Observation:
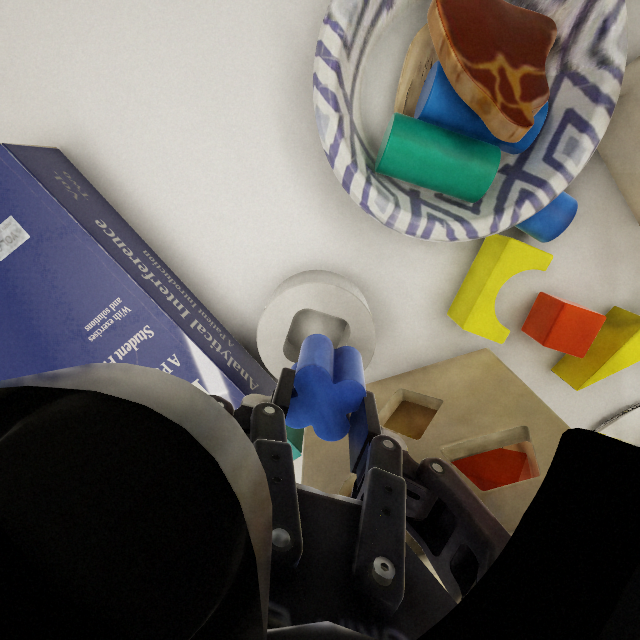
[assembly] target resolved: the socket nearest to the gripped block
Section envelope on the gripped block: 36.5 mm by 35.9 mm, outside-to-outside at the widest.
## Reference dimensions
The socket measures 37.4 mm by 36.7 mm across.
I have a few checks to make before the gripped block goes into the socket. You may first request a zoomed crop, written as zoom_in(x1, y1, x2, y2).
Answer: zoom_in(240, 290, 410, 460)
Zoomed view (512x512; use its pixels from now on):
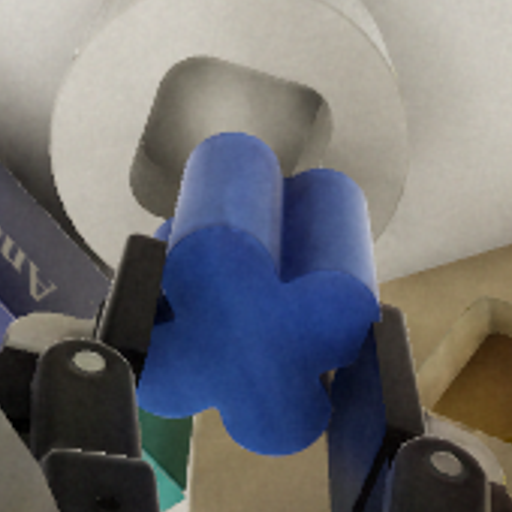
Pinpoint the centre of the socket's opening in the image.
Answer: x=230, y=152
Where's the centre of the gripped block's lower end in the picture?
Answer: x=256, y=232
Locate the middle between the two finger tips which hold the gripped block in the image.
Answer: x=250, y=313
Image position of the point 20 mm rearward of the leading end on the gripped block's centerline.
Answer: x=253, y=284
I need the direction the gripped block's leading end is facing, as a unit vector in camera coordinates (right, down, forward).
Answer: [0.04, -0.33, 0.94]
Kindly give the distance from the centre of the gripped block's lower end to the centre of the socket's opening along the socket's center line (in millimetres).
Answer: 19
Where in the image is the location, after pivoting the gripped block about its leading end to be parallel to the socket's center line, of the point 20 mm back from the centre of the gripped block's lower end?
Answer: x=257, y=284
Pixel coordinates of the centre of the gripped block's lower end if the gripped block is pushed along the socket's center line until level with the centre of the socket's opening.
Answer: x=255, y=190
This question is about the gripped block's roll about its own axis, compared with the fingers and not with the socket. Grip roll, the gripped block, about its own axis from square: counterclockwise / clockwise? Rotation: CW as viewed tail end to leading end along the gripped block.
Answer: clockwise
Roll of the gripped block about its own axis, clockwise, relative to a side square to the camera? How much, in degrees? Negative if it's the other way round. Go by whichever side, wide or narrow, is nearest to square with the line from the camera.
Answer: 20.8
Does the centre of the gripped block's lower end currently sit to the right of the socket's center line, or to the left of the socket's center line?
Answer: right
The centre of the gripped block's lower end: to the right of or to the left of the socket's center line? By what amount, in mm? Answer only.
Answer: 5 mm right
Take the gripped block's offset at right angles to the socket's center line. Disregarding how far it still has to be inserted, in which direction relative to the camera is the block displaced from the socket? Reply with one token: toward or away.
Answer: away
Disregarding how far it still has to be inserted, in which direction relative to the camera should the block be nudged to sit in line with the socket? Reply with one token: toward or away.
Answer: toward
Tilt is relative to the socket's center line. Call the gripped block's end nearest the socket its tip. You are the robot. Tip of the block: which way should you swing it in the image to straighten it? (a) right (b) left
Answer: b
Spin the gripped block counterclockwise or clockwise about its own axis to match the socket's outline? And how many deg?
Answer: 5.1° counterclockwise
